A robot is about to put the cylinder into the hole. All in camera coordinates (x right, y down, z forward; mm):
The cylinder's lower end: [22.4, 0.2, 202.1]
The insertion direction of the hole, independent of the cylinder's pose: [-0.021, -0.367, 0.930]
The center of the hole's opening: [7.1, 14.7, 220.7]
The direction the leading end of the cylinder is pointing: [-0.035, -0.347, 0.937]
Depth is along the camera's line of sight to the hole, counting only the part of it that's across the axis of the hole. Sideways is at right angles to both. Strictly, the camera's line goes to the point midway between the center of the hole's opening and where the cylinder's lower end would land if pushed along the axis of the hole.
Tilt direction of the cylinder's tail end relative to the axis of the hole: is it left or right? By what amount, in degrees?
right, 1°

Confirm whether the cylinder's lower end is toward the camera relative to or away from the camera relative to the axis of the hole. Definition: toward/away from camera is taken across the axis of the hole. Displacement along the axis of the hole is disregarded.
toward

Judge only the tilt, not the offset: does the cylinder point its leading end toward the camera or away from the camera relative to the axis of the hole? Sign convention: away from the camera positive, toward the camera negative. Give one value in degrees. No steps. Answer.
1

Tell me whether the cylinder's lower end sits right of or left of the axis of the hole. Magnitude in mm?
right, 19.1 mm
